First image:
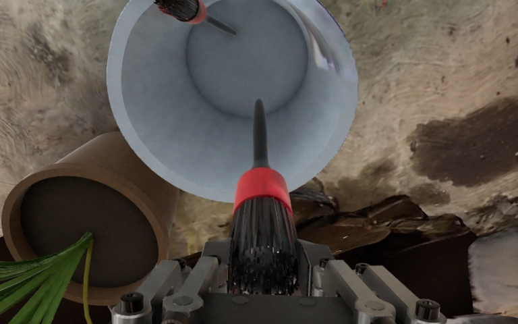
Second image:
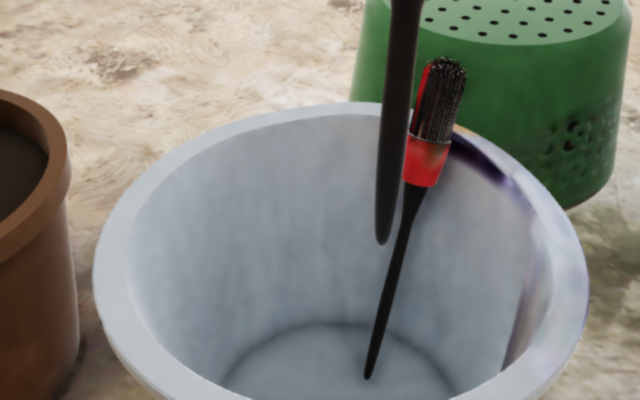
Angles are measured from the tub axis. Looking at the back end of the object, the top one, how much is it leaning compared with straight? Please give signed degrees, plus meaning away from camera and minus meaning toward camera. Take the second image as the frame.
-6°
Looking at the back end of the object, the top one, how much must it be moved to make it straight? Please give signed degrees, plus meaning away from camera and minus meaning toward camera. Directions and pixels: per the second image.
+6°
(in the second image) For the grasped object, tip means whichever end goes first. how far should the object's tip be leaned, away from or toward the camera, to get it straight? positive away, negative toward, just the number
-6°
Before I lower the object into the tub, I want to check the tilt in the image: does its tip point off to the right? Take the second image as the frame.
No
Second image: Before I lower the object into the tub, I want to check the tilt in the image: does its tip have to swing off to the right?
Yes
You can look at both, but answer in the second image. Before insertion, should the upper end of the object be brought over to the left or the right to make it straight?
left
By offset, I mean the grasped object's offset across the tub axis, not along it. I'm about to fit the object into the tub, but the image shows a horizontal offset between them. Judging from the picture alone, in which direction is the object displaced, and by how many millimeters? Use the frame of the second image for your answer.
Right, 17.7 mm.
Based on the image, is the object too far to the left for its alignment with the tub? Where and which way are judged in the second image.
No
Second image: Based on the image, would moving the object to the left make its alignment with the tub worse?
No
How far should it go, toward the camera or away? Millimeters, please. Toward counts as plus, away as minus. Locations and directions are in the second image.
-21.0 mm
